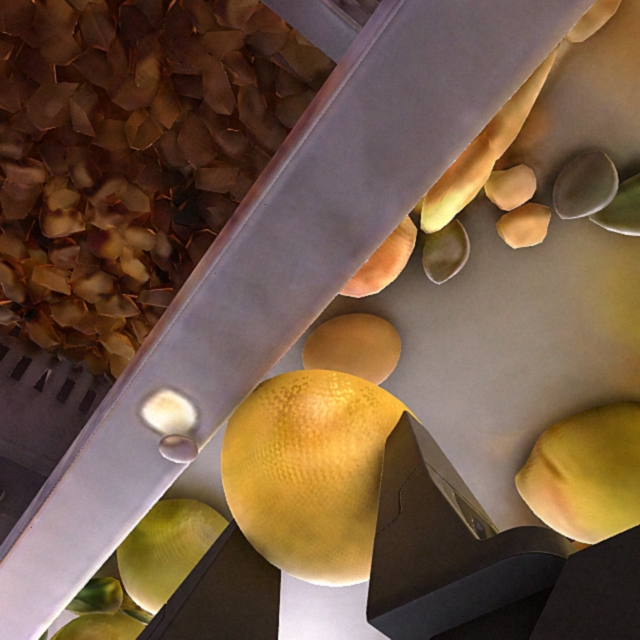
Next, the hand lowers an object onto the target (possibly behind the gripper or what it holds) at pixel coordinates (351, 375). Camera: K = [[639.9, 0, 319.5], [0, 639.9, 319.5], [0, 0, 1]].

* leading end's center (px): (326, 465)
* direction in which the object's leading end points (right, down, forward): [0.11, -0.46, 0.88]
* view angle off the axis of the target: 38°
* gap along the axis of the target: 34.7 mm
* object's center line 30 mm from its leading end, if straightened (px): (324, 560)
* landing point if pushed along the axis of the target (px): (328, 384)
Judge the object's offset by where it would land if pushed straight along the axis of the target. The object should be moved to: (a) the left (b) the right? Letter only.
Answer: b
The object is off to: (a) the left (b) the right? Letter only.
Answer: a
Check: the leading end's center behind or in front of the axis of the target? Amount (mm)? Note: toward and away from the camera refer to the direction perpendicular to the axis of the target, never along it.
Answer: behind, 3.6 mm
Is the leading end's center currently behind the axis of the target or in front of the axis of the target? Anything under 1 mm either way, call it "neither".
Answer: behind
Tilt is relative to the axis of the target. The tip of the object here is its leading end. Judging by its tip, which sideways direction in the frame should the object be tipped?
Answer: Left
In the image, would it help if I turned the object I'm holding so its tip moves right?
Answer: No
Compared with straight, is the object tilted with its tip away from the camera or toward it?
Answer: It's tilted with its tip away from the camera.
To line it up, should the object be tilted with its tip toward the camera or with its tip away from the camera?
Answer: Tilt it 6° with its tip toward the camera.
